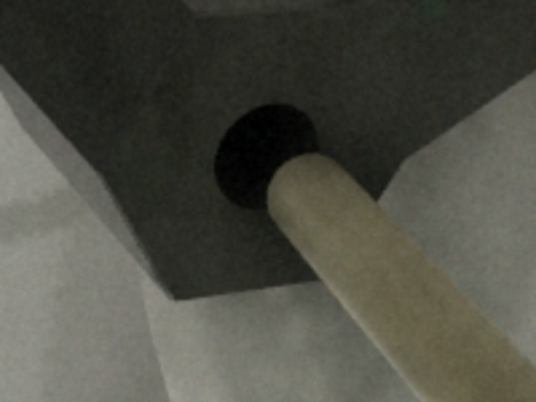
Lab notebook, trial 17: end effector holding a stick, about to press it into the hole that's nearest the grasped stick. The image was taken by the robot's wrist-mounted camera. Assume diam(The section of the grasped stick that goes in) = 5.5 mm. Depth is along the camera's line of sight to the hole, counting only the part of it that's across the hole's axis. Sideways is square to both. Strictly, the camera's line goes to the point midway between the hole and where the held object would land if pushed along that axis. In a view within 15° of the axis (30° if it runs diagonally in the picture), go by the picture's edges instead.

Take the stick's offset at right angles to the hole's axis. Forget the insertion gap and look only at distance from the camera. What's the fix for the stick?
Move it toward the camera.

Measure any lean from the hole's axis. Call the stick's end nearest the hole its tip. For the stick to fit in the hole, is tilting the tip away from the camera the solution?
No
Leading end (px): (305, 192)
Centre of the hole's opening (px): (267, 157)
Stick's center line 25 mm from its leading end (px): (447, 351)
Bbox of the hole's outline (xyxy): [214, 103, 318, 209]
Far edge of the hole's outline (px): (300, 188)
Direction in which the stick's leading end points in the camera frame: [-0.33, -0.42, 0.84]
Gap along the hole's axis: 1 mm
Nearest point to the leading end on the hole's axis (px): (275, 165)
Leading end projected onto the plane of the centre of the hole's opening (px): (297, 183)
